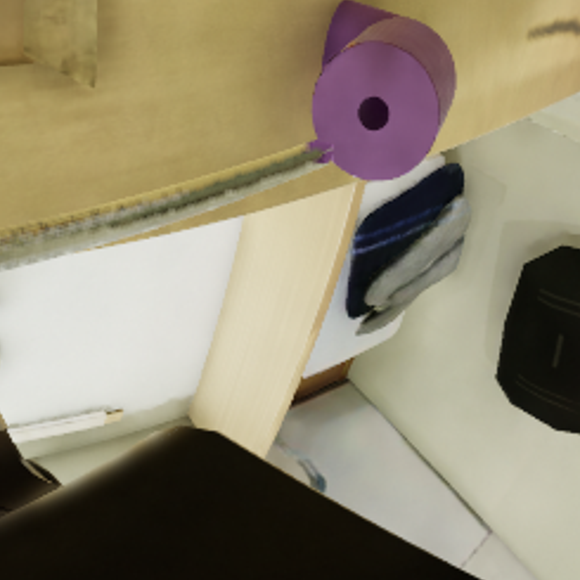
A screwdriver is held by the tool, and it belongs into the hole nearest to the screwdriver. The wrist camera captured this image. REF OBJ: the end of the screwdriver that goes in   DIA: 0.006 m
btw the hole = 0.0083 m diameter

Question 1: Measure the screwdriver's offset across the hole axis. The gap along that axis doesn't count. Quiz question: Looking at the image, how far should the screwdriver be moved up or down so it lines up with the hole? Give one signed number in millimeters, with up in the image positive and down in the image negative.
+3.4 mm

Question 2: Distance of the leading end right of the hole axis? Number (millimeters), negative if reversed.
-4.2

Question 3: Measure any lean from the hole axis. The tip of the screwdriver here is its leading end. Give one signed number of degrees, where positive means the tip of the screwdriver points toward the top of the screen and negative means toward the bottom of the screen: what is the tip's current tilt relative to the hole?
-5

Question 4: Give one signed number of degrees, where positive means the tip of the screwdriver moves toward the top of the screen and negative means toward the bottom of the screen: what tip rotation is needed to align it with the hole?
5
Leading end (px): (330, 149)
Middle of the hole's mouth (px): (373, 113)
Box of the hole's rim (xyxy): [358, 96, 389, 130]
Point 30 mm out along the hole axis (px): (336, 158)
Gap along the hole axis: 19.5 mm
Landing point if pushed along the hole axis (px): (354, 121)
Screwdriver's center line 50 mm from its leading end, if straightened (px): (226, 252)
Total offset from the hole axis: 5.4 mm
